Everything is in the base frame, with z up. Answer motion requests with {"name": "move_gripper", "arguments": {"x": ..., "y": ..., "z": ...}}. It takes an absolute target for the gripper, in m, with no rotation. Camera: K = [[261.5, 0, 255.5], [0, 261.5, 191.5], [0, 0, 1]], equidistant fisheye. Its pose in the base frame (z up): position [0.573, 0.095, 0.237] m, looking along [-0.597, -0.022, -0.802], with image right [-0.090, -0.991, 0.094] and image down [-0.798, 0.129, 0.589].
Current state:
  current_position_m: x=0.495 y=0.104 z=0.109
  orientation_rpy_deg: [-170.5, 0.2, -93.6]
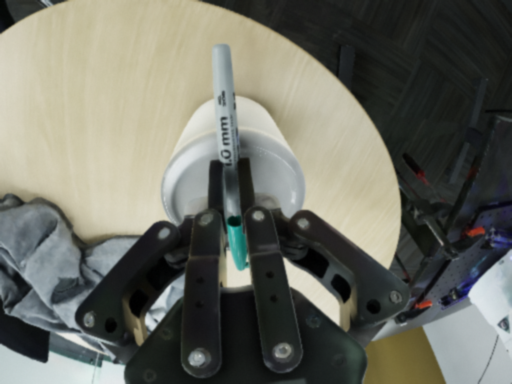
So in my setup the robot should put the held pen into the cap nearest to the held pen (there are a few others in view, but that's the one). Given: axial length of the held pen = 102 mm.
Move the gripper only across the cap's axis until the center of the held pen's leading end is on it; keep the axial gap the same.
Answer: {"name": "move_gripper", "arguments": {"x": 0.495, "y": 0.104, "z": 0.107}}
